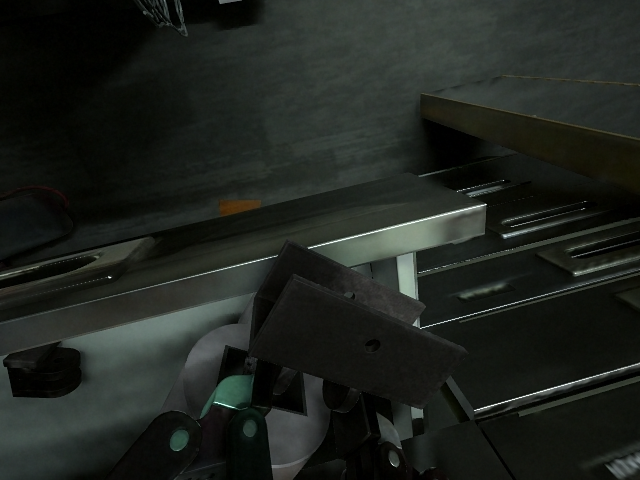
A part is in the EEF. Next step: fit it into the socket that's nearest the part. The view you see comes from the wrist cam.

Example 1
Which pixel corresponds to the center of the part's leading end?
(298, 391)

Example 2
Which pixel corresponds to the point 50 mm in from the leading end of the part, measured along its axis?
(358, 301)

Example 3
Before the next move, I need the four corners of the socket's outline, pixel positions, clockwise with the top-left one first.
(228, 347), (299, 368), (303, 413), (219, 393)

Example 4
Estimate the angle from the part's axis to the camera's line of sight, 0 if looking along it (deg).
51°

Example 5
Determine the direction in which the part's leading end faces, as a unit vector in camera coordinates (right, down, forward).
[-0.49, 0.84, 0.22]

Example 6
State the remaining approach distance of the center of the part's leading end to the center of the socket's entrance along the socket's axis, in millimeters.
19 mm

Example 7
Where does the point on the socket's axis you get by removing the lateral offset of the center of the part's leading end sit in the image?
(281, 352)

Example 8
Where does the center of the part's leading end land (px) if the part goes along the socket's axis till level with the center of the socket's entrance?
(279, 418)

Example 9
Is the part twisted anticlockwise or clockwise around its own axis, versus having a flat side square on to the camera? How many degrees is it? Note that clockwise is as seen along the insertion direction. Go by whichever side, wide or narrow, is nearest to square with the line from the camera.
anticlockwise, 32°

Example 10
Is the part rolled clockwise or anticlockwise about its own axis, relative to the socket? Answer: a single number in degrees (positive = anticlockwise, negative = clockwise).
-1

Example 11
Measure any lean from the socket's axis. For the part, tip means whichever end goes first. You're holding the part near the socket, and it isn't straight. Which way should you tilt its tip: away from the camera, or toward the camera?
away

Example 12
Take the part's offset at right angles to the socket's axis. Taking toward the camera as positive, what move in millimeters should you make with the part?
-13 mm

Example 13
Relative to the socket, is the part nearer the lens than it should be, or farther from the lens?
Nearer
